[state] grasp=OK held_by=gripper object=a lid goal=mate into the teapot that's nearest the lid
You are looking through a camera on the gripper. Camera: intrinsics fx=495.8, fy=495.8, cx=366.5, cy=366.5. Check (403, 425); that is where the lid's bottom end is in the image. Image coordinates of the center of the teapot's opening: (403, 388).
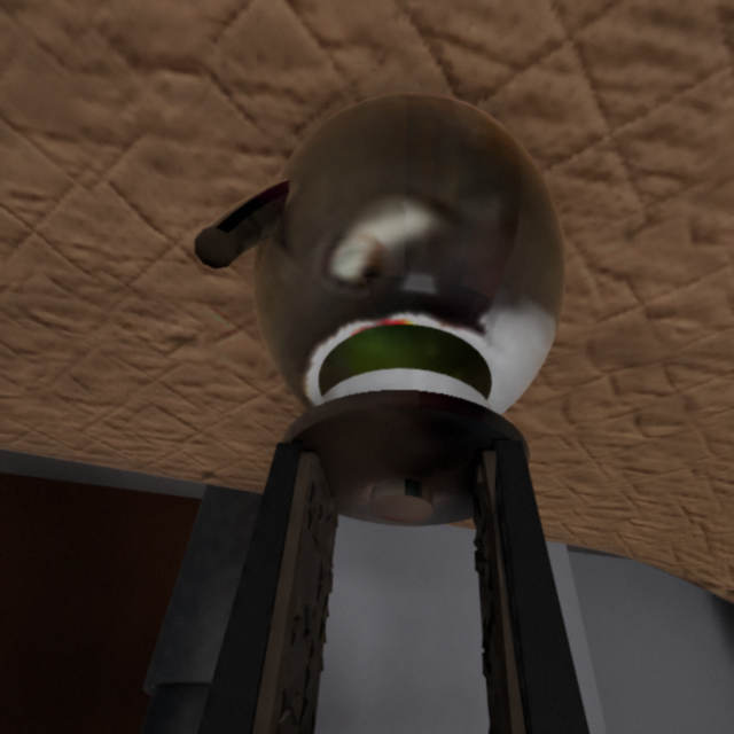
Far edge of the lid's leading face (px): (402, 469)
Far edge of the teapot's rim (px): (403, 438)
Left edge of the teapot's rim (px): (318, 386)
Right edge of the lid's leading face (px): (493, 428)
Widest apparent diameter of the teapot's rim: 173 px
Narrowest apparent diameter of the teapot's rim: 114 px
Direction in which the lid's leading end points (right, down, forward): [0.07, -0.76, 0.65]
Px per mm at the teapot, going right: 4.4
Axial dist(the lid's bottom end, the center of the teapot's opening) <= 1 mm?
No
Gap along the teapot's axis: 1.57 cm
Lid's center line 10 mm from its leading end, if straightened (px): (402, 469)
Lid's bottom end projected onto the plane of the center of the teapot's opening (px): (404, 368)
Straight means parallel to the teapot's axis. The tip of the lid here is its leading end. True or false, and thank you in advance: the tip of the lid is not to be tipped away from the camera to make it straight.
False
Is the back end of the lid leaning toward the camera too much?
No
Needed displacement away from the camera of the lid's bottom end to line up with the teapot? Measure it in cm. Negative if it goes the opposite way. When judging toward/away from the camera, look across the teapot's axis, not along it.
0.68
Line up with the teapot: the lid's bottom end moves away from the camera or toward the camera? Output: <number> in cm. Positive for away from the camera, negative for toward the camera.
0.68
